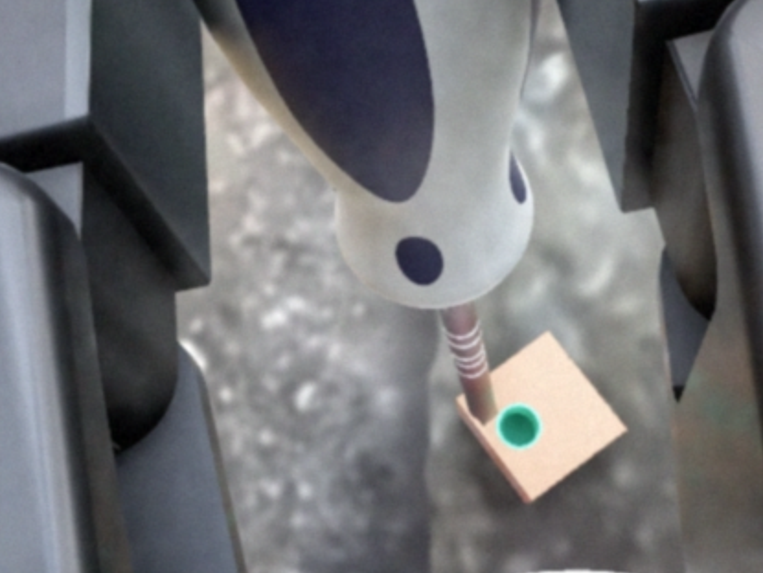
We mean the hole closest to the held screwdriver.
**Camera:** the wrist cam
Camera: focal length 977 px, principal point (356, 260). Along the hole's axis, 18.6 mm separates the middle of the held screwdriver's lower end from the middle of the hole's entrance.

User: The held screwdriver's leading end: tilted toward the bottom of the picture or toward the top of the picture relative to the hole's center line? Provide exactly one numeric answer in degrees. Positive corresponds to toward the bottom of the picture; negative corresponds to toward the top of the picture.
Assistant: 10
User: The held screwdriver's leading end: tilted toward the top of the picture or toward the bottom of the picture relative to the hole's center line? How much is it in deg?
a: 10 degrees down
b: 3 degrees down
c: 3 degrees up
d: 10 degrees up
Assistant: a
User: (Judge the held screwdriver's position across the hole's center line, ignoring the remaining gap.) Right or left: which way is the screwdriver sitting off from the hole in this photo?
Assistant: left
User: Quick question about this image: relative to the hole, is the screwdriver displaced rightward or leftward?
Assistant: It's displaced leftward.
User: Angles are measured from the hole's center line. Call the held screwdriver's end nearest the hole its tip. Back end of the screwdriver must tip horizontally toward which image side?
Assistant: Right
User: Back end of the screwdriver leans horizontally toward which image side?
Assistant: Left
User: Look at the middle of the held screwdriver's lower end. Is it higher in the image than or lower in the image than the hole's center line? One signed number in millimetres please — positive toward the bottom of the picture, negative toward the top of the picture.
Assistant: 0
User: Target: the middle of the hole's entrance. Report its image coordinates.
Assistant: (519, 426)
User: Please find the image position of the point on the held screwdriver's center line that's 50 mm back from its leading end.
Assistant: (468, 352)
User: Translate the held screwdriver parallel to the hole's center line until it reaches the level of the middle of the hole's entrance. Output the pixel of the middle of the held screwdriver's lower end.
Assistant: (485, 427)
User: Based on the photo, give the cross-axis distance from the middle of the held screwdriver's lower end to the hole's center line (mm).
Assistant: 8 mm
